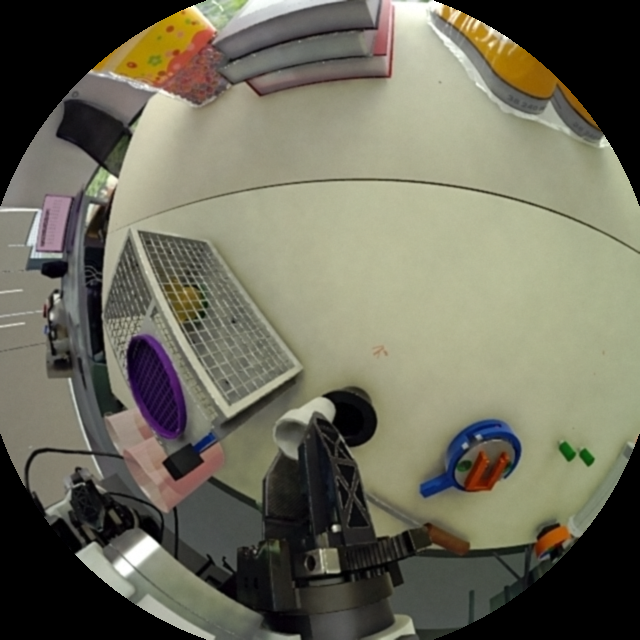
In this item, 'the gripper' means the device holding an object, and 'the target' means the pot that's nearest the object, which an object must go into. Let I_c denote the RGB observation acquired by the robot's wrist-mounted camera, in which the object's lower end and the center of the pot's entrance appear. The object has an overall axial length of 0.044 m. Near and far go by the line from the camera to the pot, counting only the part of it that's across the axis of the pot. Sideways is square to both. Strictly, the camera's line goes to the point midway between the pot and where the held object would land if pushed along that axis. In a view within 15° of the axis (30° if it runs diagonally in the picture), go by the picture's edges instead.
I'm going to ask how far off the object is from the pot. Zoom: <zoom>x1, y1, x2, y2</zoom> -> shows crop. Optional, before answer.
<zoom>250, 350, 390, 490</zoom>
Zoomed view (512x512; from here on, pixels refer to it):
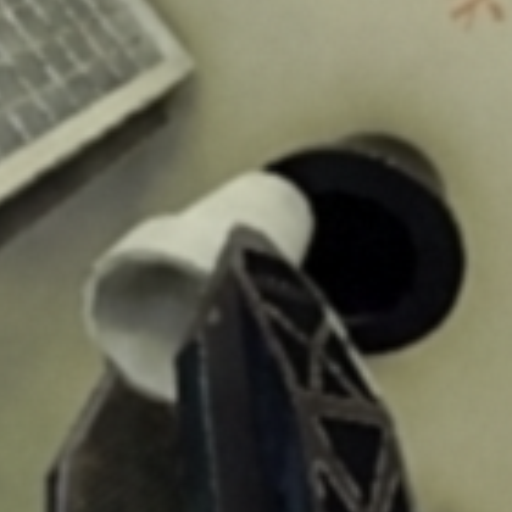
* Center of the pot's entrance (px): (342, 259)
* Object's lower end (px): (265, 216)
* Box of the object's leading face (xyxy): [219, 171, 313, 259]
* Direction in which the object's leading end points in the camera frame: [0.36, -0.12, 0.92]
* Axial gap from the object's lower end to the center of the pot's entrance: 1.2 mm
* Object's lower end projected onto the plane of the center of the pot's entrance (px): (267, 213)
